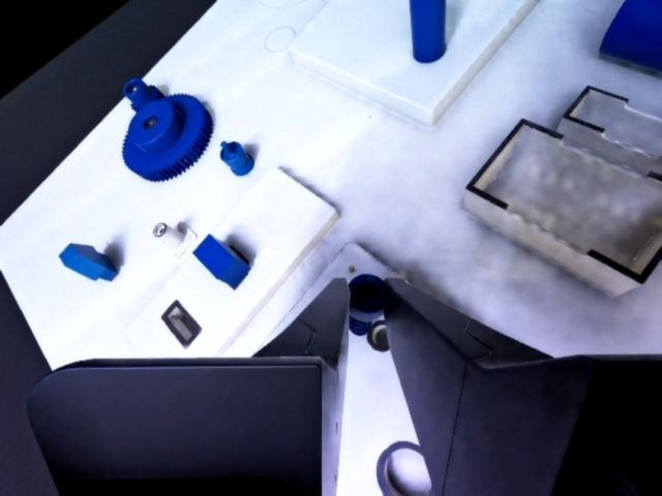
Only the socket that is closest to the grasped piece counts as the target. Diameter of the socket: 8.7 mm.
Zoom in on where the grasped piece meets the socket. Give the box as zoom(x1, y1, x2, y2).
zoom(310, 280, 430, 400)
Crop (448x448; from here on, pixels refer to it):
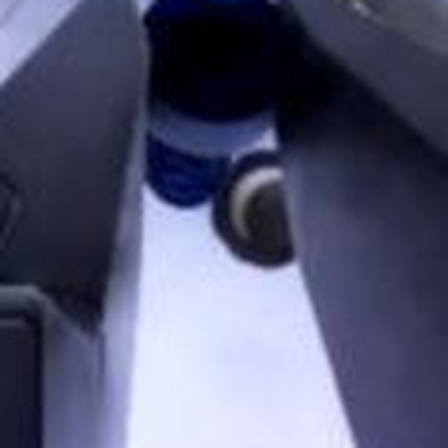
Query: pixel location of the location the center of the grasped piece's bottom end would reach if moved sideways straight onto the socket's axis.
(239, 185)
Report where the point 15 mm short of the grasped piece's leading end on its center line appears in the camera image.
(196, 114)
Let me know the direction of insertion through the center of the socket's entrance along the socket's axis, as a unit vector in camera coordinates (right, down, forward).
[0.28, 0.34, 0.90]
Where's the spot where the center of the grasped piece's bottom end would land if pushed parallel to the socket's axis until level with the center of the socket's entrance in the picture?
(218, 192)
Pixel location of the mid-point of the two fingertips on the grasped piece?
(187, 52)
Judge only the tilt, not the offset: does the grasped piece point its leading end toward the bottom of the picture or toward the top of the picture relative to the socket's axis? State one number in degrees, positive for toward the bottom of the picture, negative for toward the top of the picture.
+10
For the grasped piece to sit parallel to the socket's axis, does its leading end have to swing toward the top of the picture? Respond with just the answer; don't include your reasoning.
Yes
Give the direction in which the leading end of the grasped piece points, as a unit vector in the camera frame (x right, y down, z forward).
[-0.01, 0.51, 0.86]
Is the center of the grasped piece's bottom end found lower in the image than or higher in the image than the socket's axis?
Higher
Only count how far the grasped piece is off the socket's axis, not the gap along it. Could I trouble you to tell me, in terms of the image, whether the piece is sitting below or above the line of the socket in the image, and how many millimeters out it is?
Above, 1.8 mm
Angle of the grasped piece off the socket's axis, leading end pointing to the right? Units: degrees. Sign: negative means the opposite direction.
-17
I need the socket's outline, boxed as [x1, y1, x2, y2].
[229, 166, 309, 249]
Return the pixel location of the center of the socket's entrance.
(269, 207)
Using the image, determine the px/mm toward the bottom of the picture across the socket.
9.4
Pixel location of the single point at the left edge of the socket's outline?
(229, 209)
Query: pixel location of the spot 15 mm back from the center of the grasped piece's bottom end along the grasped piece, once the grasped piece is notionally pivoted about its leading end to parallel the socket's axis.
(146, 145)
